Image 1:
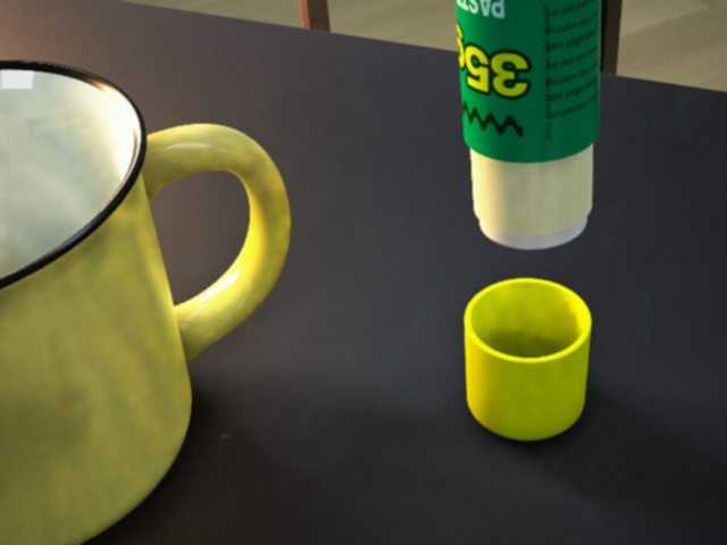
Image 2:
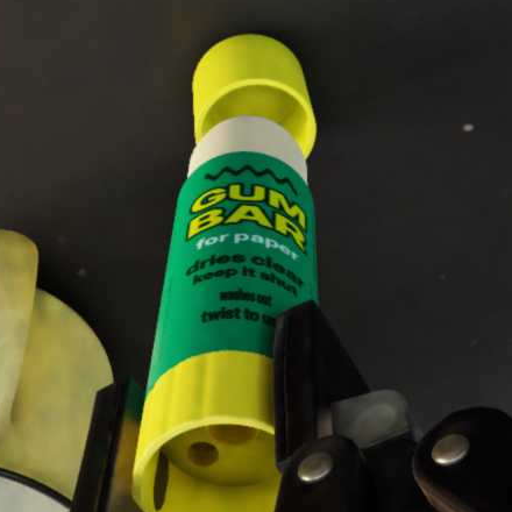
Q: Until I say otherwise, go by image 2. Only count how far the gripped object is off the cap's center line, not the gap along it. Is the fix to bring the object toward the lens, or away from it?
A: Away from the lens, 6.1 mm.
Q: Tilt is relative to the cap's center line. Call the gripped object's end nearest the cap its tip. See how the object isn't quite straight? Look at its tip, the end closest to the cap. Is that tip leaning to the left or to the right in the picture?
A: Right
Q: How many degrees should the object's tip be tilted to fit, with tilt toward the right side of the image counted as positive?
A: -5°
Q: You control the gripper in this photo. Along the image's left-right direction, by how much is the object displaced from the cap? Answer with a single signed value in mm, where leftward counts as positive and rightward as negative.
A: +2.7 mm
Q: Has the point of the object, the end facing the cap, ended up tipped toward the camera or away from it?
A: Away from it
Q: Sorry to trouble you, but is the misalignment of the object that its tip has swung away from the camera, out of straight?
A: Yes
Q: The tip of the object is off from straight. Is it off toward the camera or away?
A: away
